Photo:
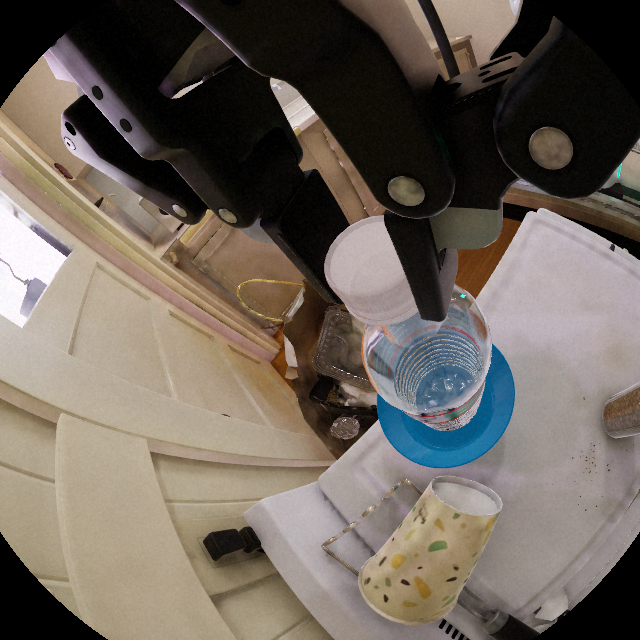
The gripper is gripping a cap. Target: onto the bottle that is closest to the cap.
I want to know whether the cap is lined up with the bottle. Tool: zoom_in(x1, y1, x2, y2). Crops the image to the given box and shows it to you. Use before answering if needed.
zoom_in(320, 230, 470, 380)
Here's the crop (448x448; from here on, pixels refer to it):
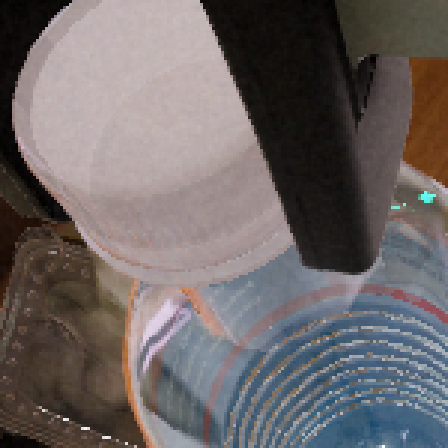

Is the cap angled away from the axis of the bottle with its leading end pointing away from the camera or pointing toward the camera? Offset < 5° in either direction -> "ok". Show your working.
If it were straight, the cap would be seen about 39° from end-on
It's seen about 37° from end-on
Its top leans 39 - 37 = 2° toward the camera, so its leading end points away from the camera
So: ok
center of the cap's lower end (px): (199, 154)
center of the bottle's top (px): (246, 182)
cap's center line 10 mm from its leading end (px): (165, 96)
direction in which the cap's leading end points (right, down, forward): [0.50, 0.41, 0.77]
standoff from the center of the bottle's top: 6.9 mm
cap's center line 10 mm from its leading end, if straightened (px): (166, 92)
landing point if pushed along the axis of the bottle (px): (218, 191)
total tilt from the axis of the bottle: 2°
